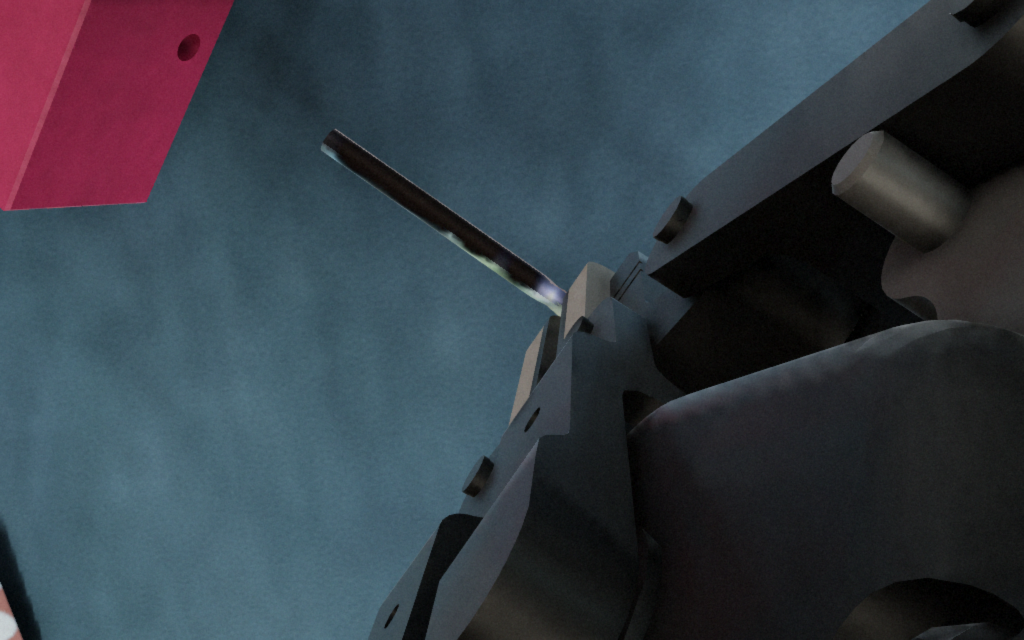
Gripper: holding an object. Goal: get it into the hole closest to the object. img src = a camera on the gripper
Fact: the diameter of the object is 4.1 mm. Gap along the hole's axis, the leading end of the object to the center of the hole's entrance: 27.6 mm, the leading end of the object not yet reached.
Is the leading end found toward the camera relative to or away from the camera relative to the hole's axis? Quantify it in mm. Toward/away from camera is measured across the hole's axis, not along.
3.3 mm away

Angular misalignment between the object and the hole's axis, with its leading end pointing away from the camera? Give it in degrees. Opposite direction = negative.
-11

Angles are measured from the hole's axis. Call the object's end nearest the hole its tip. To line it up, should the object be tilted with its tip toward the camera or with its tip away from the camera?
Tilt it 11° with its tip away from the camera.
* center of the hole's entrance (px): [188, 47]
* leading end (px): [328, 139]
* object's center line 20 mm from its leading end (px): [432, 212]
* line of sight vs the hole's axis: 54°
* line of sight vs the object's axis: 74°
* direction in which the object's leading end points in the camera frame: [-0.82, -0.57, 0.04]
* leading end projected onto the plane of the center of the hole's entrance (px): [202, 51]
